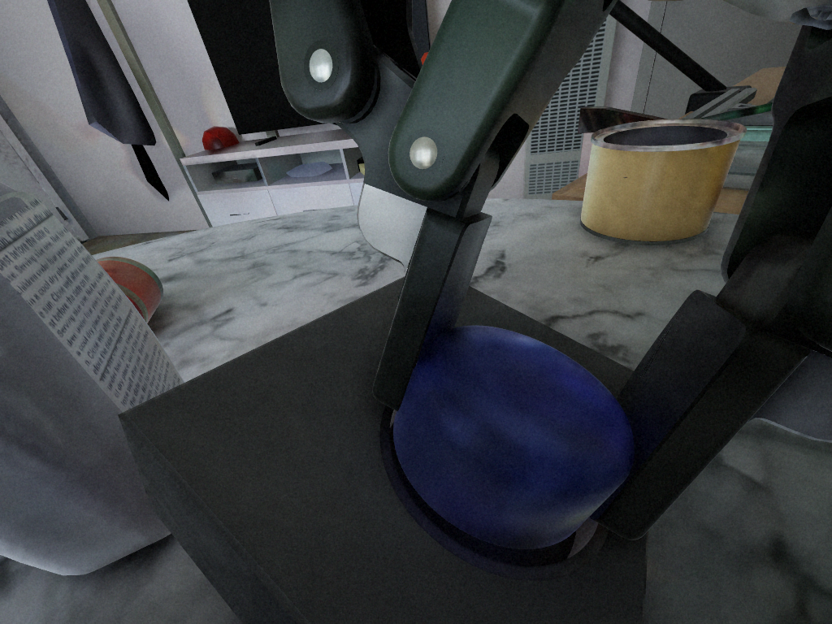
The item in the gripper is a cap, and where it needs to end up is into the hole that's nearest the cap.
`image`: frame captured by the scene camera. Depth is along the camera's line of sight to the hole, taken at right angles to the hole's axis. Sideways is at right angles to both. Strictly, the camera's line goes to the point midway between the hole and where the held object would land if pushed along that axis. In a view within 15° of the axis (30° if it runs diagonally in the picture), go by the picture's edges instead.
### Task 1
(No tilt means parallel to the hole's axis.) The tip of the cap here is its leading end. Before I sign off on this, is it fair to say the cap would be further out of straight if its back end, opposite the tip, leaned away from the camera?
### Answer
Yes
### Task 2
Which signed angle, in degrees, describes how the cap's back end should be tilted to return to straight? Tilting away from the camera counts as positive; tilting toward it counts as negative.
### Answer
-4.9°
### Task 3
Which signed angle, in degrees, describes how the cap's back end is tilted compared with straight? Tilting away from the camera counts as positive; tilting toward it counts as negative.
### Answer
+4.9°
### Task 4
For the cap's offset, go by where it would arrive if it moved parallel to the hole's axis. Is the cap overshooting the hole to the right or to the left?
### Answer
left
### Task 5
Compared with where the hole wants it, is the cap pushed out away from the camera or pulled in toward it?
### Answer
Pulled in
